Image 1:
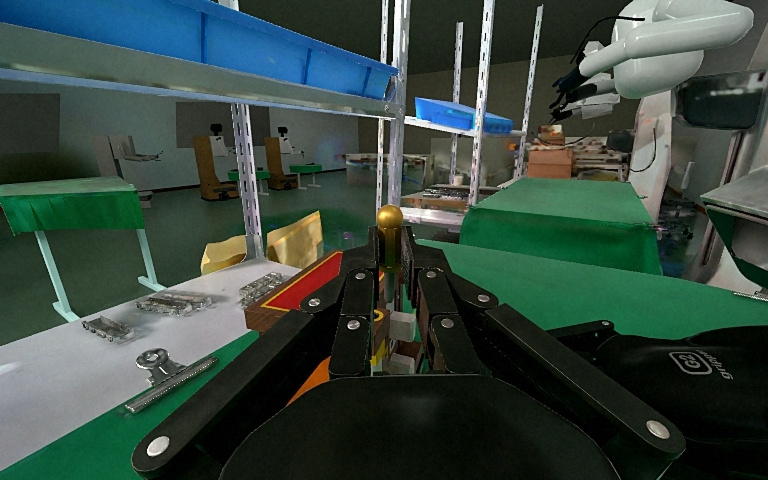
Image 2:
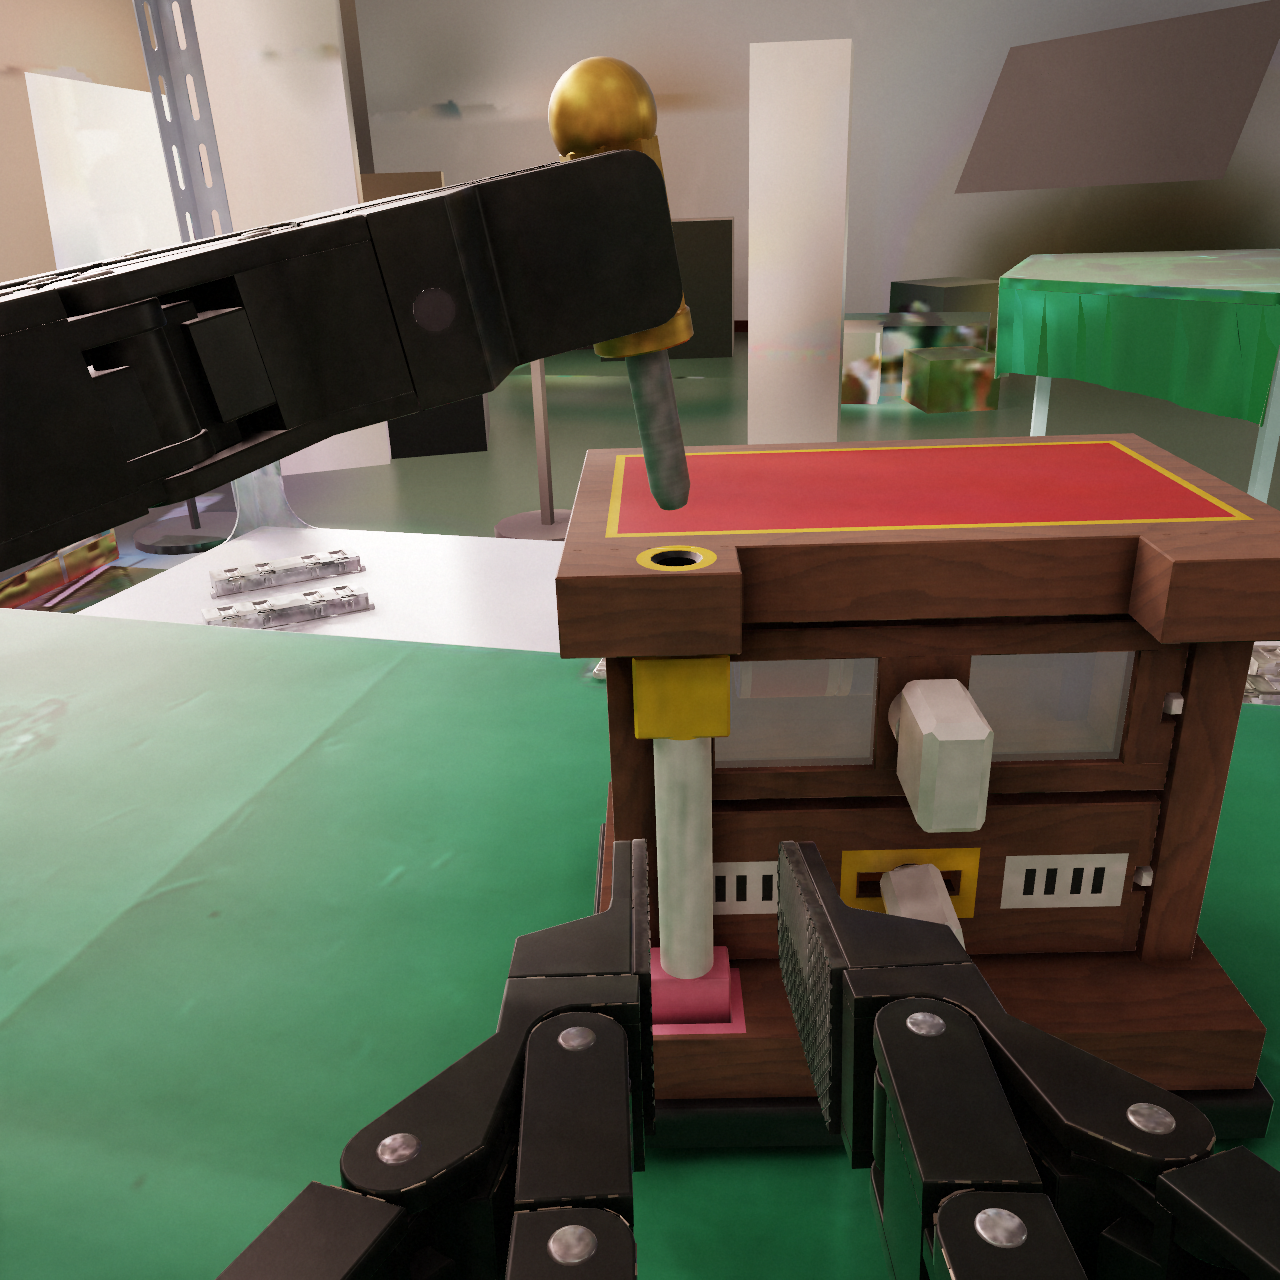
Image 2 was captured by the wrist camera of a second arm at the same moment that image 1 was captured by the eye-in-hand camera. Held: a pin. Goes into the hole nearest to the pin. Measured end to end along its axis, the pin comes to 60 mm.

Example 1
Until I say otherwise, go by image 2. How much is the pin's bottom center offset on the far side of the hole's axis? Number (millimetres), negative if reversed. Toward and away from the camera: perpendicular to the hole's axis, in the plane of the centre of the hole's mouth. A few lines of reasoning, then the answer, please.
Image 2: bottom at (673, 506), hole at (676, 557)
Image 1: bottom at (388, 301), hole at (372, 315)
Let g be the gap along the axis, d the offset away from image 2's camera, and s the offset to the right in image 2
s ≈ -0.2 mm
In image 2 it looks 7.7 mm out along the axis: 0.95 g + 0.32 d = 7.7
In image 1 it looks 9.7 mm across the axis (right is positive): -0.93 d + 0.36 s = 9.7
Solving: g = 11.6 mm, d = -10.5 mm
Answer: -10.5
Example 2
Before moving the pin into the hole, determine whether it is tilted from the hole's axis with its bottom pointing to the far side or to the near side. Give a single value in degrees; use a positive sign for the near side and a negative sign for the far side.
-3
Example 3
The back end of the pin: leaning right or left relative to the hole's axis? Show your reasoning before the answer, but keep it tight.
Bottom at (673, 506)
50 mm back along its center line: (607, 143)
If it were straight, that would be at (666, 136)
The difference has a component of 58.2 px left
At about 7.69 px/mm, that's 58.2 / 7.69 = 7.6 mm
Its back end leans asin(7.6 / 50) = 9° that way, so its bottom points right
Answer: Left
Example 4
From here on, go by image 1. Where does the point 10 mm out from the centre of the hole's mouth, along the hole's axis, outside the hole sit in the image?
(372, 300)
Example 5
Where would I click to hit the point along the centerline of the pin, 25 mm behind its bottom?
(389, 264)
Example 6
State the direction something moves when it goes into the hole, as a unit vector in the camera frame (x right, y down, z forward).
[0.00, 0.95, 0.30]
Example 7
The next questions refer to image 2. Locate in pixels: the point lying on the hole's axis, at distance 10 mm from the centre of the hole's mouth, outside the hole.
(675, 497)
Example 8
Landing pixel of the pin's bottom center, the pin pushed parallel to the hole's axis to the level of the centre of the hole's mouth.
(675, 579)
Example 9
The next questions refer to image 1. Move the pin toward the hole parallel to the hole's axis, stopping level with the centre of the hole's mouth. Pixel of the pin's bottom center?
(388, 318)
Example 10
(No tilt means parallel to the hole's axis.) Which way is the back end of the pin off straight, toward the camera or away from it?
Toward the camera, by 9°.
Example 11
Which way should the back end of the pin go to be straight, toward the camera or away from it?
Away from the camera, by 9°.
